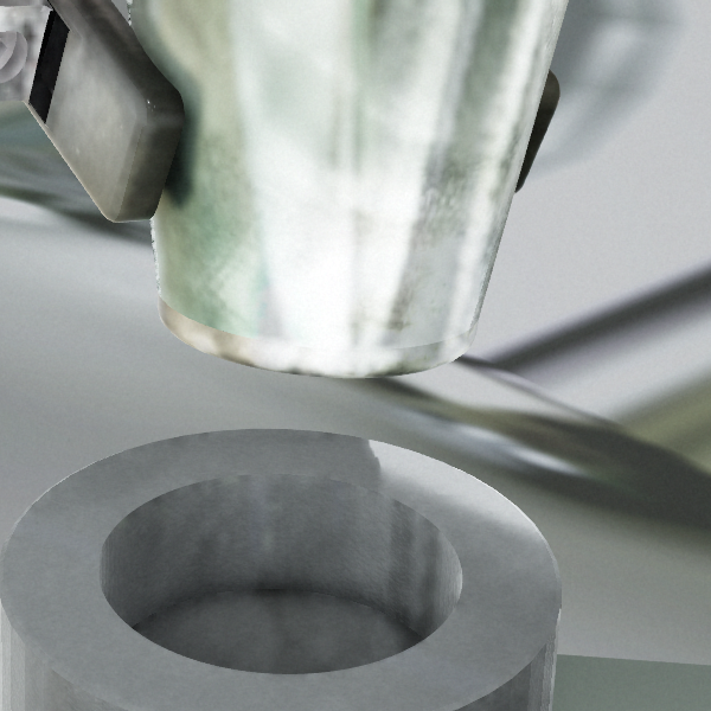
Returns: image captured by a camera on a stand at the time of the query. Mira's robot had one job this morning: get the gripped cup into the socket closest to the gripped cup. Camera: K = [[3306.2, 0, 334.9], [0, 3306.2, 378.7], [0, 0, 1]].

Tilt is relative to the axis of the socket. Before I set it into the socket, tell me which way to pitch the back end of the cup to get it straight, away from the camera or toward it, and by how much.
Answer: Toward the camera by 11°

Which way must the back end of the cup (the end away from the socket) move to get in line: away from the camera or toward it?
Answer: Toward it

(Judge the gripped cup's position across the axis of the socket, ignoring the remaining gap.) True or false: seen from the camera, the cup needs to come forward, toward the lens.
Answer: True

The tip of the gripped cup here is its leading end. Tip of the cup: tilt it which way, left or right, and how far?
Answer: 2° to the right

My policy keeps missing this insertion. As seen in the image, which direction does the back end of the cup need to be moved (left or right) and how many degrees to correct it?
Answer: Left, 2 degrees

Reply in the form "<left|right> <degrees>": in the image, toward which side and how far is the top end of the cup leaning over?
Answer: right 2

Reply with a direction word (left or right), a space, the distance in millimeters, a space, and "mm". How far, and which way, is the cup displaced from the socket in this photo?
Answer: right 3.7 mm

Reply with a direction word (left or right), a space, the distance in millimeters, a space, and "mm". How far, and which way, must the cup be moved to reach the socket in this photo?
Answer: left 3.7 mm

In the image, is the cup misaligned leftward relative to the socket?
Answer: No
